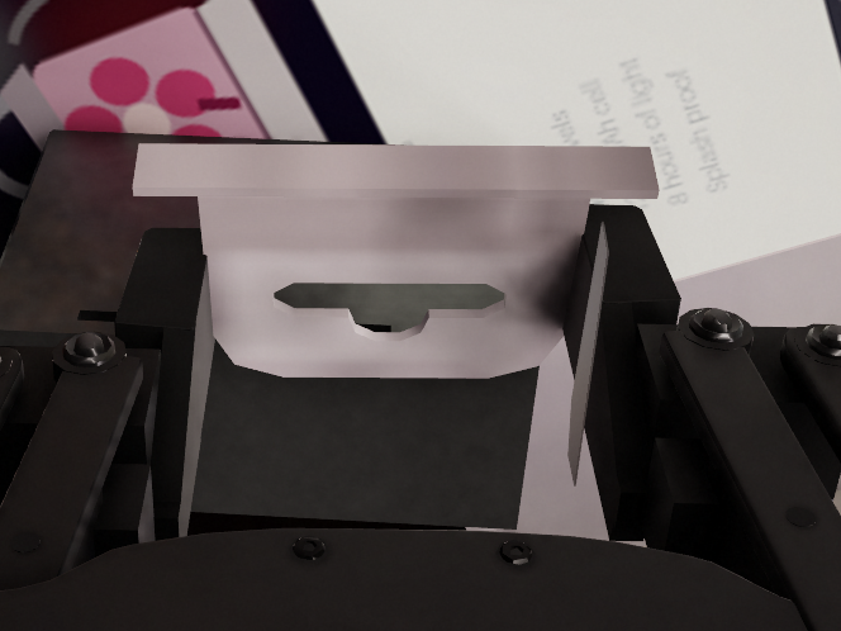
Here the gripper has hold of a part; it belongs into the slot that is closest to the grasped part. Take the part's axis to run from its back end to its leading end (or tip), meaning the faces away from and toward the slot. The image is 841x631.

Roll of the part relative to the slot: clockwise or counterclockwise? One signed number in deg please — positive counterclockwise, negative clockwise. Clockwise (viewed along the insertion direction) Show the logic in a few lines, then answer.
Across its leading end, its midline runs from [253, 372] to [518, 374]
Matched to the slot, that would run from [253, 366] to [519, 380]
So it's rolled about 3° counterclockwise
Final answer: +3

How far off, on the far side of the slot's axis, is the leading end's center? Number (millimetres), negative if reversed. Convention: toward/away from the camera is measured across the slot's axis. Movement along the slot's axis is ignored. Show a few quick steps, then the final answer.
Leading end at [385, 373], slot at [233, 322]
Gap along the axis ≈ 6.8 mm
Pushed straight in, it lands at [384, 413]
Its miss has a component of 92.5 px towards the camera
Scale that way ≈ 5.57 px/mm
Offset = 92.5 / 5.57 = 16.6 mm
Final answer: -16.6

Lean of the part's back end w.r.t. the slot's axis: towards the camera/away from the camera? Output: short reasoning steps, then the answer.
If it were straight, the part would be seen about 46° from end-on
It's seen about 39° from end-on
Its back end leans 46 - 39 = 7° towards the camera, so its leading end points away from the camera
Final answer: towards

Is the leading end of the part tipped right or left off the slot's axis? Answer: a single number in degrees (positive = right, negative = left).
0
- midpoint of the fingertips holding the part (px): [389, 288]
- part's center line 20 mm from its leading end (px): [391, 256]
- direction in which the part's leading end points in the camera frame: [0.00, 0.67, 0.74]
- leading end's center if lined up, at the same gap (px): [231, 282]
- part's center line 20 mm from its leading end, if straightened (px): [391, 241]
